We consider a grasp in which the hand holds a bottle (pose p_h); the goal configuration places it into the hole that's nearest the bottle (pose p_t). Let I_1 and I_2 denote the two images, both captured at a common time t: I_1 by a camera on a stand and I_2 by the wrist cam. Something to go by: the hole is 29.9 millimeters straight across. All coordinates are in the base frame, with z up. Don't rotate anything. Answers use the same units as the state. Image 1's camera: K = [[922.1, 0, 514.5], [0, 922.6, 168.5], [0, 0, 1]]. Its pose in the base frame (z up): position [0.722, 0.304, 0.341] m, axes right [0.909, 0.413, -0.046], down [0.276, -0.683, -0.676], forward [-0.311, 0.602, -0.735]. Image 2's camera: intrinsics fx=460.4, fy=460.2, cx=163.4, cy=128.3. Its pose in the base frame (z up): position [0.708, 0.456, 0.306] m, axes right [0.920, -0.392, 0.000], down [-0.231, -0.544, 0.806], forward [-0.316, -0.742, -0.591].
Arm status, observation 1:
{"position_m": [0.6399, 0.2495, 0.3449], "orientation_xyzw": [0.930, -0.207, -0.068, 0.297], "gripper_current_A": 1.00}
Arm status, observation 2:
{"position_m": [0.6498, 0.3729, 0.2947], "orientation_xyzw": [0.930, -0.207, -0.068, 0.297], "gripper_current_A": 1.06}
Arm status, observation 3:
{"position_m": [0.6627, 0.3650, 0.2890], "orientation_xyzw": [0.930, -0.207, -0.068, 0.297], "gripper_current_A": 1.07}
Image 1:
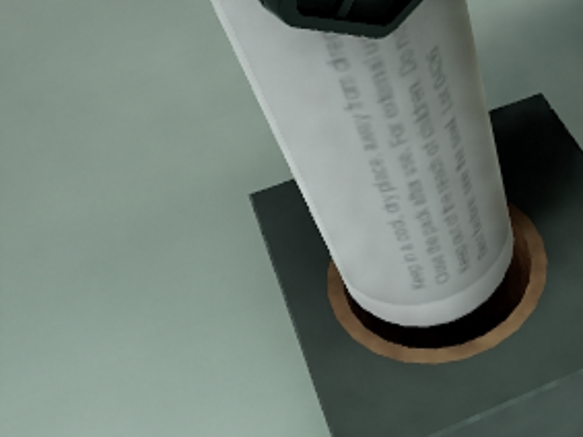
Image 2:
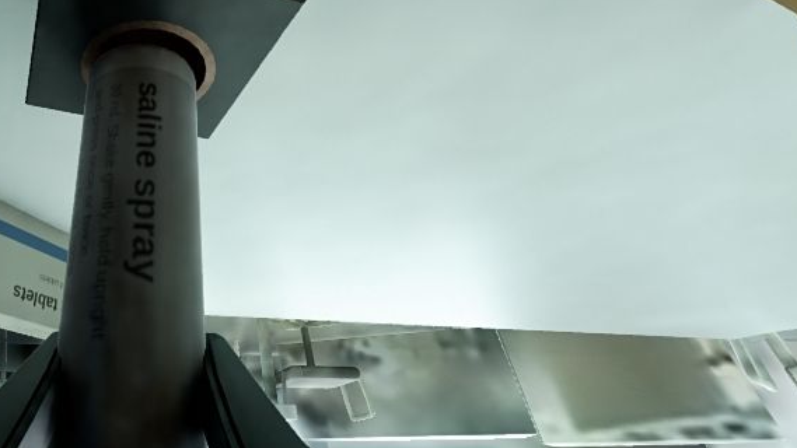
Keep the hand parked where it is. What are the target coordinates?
[0.6627, 0.3650, 0.2890]
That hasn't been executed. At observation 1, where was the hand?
[0.6399, 0.2495, 0.3449]
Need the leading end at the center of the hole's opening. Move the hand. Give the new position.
[0.6642, 0.3644, 0.2878]
